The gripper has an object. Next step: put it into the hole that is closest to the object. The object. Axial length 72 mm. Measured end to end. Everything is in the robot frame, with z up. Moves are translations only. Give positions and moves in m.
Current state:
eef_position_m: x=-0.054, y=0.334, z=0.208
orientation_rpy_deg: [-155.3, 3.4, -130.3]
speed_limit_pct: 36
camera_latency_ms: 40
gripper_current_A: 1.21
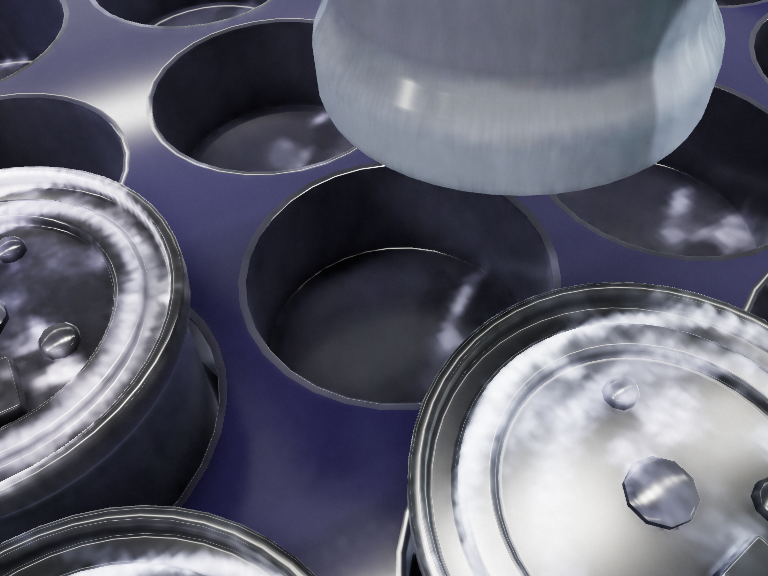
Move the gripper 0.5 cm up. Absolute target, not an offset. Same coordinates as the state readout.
x=-0.054, y=0.334, z=0.213
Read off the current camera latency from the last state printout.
40 ms
